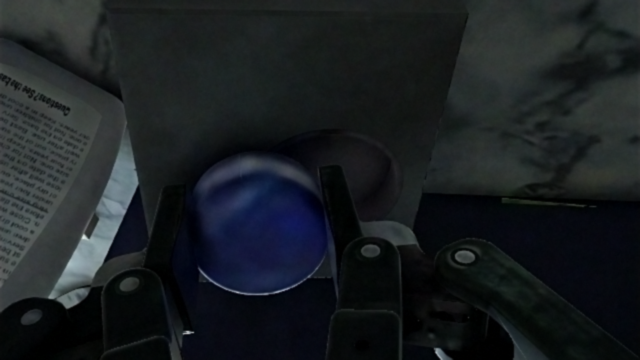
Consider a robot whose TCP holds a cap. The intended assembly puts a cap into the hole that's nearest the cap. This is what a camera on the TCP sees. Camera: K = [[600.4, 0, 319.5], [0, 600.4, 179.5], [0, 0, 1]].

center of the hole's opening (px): [324, 191]
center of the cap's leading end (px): [257, 209]
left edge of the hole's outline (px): [250, 198]
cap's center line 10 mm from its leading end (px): [257, 230]
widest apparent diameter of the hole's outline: 147 px
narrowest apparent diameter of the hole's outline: 103 px
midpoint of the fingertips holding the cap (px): [255, 200]
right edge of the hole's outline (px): [397, 184]
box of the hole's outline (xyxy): [251, 134, 397, 239]
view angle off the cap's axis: 35 degrees
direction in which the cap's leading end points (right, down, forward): [-0.10, -0.53, 0.84]
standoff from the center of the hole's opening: 6.7 mm
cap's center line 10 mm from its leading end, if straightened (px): [258, 235]
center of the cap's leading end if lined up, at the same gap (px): [327, 207]
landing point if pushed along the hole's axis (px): [256, 193]
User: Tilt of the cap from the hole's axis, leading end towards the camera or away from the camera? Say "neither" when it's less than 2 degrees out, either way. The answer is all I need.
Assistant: away
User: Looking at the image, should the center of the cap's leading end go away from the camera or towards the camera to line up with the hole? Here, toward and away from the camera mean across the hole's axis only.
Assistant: away
